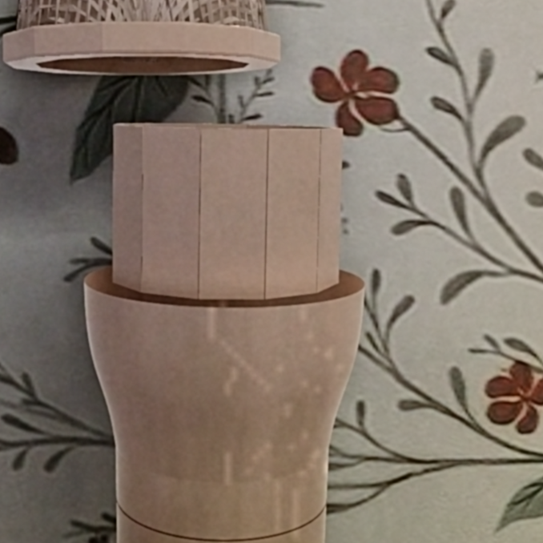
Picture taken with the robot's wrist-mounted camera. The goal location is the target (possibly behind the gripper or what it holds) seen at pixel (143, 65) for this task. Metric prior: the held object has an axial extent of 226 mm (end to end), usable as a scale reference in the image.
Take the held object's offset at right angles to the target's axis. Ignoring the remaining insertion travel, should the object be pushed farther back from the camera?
Yes.

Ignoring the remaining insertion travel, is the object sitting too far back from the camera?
No.

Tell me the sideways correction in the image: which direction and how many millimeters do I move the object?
Left, 14.3 mm

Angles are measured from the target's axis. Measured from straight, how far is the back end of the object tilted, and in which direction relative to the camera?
2°, away from the camera

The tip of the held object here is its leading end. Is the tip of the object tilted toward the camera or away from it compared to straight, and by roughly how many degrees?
Toward the camera, 2°

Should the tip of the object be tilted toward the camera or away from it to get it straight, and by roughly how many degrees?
Away from the camera, 2°
